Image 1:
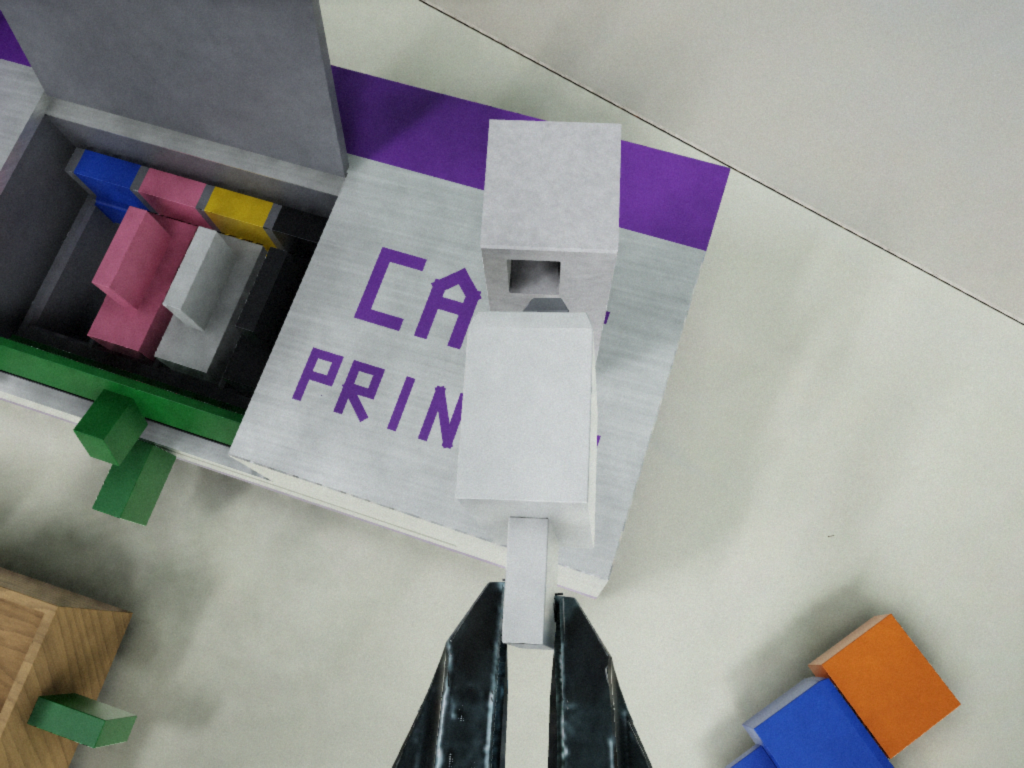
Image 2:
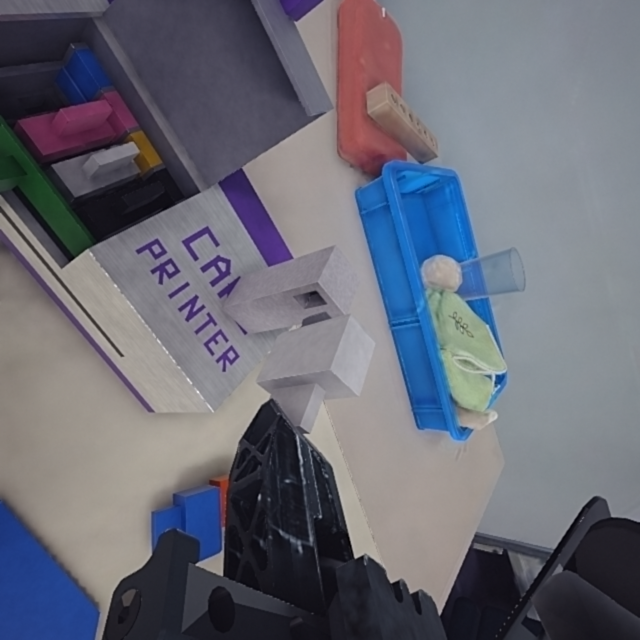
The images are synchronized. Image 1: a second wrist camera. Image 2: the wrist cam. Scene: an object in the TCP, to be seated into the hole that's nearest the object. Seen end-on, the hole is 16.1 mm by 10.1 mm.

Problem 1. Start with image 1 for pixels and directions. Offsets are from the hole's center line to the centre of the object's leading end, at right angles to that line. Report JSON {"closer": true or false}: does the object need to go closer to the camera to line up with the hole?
{"closer": false}

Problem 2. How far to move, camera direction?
8.9 mm away from the camera.

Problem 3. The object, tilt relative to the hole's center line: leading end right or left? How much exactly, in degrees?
0 degrees

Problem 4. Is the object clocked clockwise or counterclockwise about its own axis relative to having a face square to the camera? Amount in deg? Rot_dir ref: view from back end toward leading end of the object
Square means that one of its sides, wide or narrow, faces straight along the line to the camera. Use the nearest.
Counterclockwise, 5 degrees

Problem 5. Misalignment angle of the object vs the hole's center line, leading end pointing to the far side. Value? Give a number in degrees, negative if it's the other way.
1

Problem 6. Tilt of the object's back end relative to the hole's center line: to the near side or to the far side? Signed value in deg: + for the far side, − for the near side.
-1

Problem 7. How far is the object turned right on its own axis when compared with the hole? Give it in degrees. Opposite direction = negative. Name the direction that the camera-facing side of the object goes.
-4

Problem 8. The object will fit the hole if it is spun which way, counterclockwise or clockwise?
clockwise

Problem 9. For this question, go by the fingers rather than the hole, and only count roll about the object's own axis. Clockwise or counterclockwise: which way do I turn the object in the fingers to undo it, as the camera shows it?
clockwise

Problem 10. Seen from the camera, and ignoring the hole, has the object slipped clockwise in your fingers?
No

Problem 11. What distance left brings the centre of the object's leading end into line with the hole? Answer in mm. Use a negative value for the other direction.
3.2

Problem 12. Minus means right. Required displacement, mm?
3.2 mm

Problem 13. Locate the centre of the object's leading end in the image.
[549, 309]

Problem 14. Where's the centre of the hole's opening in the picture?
[533, 278]

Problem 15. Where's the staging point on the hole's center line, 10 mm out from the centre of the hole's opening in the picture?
[531, 326]

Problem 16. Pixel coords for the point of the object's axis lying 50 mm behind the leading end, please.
[536, 590]

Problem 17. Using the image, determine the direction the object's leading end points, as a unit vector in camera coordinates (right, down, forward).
[0.06, -0.95, 0.31]

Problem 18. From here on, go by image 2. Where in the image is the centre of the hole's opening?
[310, 300]

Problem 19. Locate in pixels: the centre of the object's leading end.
[320, 316]

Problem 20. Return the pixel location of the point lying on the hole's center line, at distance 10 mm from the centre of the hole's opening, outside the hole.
[302, 315]

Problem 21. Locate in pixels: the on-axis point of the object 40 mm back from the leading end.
[289, 389]

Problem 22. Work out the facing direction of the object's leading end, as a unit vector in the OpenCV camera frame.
[0.32, -0.75, 0.57]

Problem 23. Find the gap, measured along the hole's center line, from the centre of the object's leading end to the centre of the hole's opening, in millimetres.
9.9 mm

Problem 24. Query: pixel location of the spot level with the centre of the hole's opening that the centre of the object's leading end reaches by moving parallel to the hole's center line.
[327, 301]

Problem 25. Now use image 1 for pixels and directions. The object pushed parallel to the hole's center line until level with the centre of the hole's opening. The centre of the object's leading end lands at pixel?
[551, 259]

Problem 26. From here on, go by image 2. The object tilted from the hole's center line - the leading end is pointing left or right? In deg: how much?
Left, 1 degree
